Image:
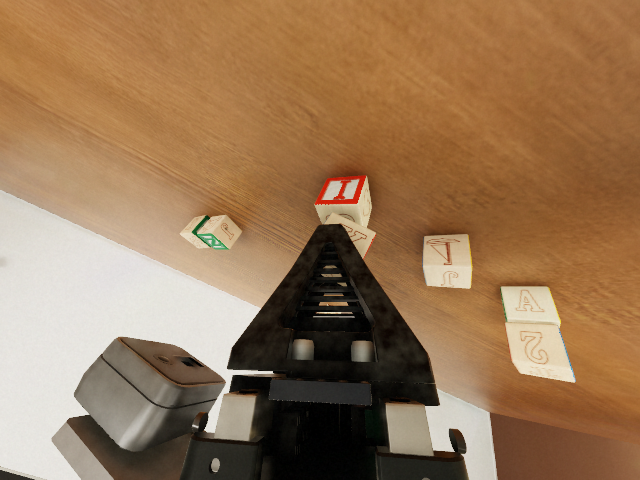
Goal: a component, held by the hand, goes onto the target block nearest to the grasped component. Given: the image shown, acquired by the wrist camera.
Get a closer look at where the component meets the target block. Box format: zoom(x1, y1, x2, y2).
zoom(260, 150, 410, 300)
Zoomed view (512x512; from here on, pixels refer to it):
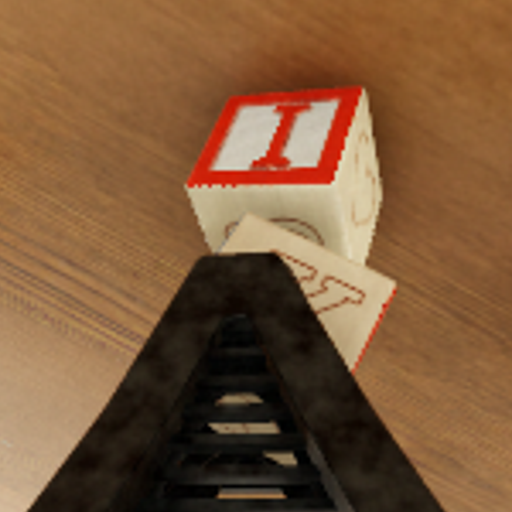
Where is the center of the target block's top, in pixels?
(272, 242)
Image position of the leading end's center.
(309, 285)
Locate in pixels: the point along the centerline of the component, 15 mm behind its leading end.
(273, 346)
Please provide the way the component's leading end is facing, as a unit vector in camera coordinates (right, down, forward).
[0.50, -0.76, 0.42]
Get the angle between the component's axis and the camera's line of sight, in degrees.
59
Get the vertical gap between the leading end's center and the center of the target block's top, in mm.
7
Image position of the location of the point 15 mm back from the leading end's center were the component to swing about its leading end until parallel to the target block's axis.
(290, 347)
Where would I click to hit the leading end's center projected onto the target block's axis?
(263, 267)
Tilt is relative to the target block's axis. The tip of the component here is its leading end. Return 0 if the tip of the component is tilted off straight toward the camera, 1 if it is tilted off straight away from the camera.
0
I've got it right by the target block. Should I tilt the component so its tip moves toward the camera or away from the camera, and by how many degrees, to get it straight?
Tip away from the camera, 8°
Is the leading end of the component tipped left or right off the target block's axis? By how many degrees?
11° right
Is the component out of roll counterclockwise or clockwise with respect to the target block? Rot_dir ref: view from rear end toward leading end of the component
Clockwise
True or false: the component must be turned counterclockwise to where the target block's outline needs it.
True
